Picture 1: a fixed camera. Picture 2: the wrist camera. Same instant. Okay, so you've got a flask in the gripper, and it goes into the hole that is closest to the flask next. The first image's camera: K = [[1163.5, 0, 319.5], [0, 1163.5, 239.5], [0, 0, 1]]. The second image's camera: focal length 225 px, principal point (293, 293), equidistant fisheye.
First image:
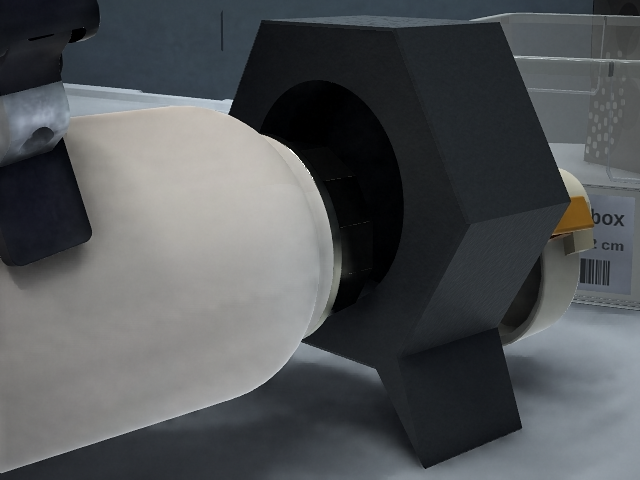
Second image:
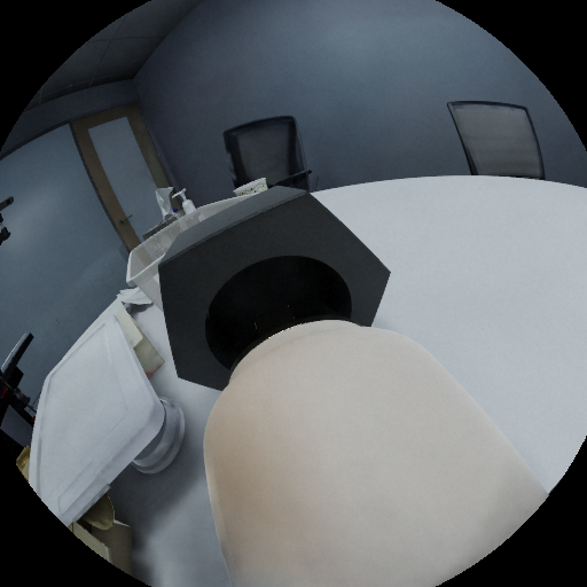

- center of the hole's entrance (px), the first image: (323, 192)
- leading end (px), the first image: (312, 229)
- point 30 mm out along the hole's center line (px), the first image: (251, 205)
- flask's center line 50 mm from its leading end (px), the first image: (188, 255)
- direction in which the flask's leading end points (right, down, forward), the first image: [0.74, -0.17, 0.65]
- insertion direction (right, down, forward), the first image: [0.74, -0.16, 0.65]
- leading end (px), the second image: (292, 350)
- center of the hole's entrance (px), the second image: (283, 329)
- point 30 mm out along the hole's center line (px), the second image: (304, 375)
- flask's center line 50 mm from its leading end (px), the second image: (333, 438)
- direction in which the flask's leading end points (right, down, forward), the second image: [-0.30, -0.48, 0.82]
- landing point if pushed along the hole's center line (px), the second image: (290, 345)
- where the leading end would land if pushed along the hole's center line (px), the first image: (321, 227)

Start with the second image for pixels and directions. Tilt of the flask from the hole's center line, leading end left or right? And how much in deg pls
0°

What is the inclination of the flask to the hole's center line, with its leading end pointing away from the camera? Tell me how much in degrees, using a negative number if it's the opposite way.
0

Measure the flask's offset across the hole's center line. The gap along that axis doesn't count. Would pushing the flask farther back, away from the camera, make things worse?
Yes

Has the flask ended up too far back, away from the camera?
Yes

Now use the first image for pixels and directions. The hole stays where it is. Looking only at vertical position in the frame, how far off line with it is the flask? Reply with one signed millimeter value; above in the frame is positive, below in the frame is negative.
-11.1 mm

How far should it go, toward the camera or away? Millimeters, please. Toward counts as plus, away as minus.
+4.2 mm
